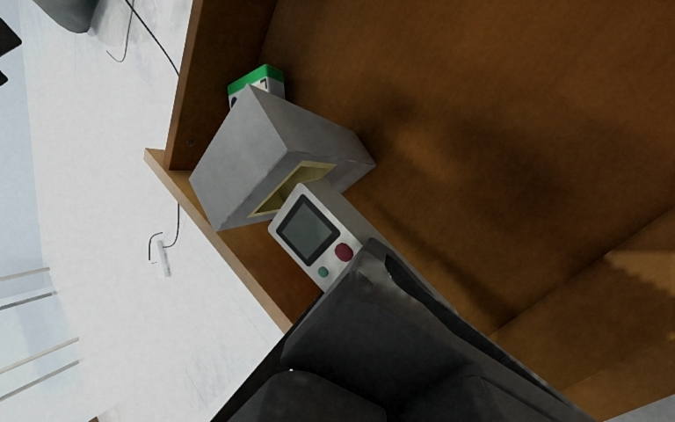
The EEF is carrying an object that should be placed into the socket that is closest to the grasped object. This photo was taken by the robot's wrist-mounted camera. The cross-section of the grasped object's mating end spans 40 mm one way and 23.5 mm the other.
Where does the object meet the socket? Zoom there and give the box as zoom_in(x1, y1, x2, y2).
zoom_in(230, 140, 400, 310)
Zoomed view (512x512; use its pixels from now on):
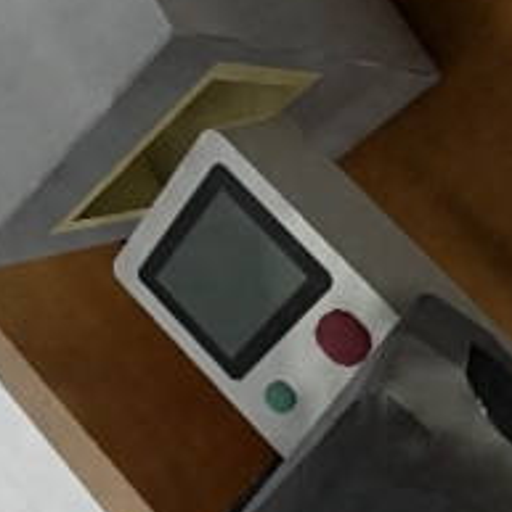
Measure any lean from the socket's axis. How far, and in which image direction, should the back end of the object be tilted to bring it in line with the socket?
13.1° to the left
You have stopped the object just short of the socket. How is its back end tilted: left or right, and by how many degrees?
Right, 13.1°
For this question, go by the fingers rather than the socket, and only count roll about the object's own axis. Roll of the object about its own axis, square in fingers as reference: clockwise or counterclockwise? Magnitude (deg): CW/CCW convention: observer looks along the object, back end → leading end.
counterclockwise, 7.8 degrees
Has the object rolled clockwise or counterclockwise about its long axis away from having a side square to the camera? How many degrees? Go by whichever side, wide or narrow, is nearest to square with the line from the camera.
counterclockwise, 35.8 degrees
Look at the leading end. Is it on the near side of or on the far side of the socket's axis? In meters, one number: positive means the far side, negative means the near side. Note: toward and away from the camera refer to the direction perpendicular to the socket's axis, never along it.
0.0022
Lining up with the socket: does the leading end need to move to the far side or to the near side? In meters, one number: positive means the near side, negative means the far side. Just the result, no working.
0.0022
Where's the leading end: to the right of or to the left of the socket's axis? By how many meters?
left, 0.0024 m
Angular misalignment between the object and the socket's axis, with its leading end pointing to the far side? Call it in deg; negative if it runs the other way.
-0.2
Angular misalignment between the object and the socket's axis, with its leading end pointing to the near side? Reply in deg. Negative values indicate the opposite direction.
0.2
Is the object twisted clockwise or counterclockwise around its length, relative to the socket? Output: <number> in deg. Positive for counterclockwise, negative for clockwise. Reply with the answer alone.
1.9
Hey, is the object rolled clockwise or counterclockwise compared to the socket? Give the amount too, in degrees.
counterclockwise, 1.9 degrees
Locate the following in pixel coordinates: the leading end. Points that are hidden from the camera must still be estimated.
(193, 187)
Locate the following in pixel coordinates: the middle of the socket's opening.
(187, 153)
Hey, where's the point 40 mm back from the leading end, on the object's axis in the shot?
(335, 334)
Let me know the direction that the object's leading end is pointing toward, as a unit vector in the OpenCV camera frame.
[-0.70, -0.71, 0.12]
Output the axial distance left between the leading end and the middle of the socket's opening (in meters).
0.0060 m
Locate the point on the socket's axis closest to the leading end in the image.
(202, 178)
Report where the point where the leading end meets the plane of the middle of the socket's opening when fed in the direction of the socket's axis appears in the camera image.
(178, 162)
